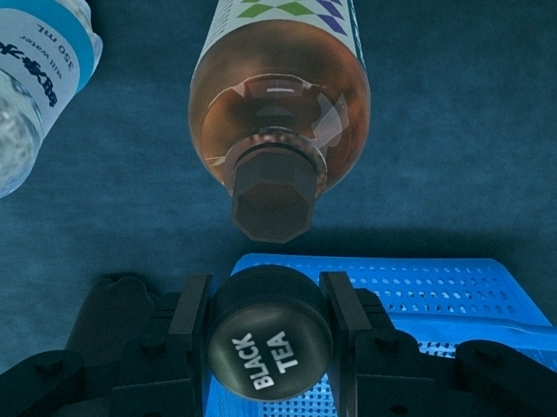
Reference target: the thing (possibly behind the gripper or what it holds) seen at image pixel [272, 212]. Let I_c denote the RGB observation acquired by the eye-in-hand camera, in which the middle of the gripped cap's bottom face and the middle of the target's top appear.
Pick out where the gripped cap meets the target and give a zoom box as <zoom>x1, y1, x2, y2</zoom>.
<zoom>90, 60, 430, 400</zoom>
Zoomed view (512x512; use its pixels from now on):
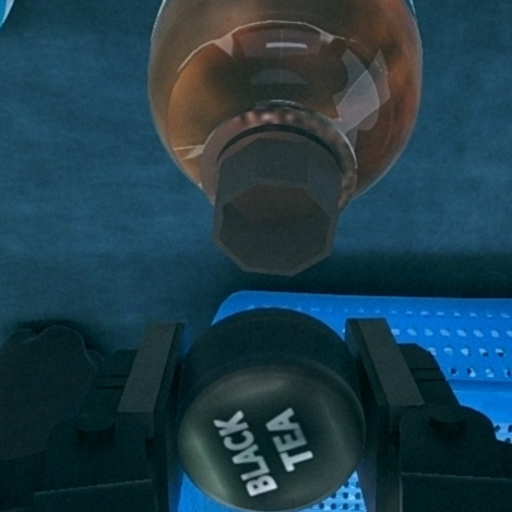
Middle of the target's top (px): (274, 229)
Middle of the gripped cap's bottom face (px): (268, 384)
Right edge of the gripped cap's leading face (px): (357, 387)
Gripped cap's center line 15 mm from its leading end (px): (270, 440)
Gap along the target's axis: 29.6 mm
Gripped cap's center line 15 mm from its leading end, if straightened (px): (263, 458)
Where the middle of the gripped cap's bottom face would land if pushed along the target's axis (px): (276, 266)
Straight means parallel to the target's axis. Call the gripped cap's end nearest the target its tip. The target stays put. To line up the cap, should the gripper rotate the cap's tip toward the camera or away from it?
Rotate the tip 16° toward the camera.
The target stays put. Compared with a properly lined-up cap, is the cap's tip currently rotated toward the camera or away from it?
The tip is rotated 16° away from the camera.
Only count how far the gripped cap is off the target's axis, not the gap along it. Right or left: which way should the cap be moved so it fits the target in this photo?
left
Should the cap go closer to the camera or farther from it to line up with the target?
Closer
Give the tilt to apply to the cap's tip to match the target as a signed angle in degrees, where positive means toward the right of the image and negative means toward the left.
+3°
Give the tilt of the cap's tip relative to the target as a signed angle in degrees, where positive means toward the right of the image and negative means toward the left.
-3°
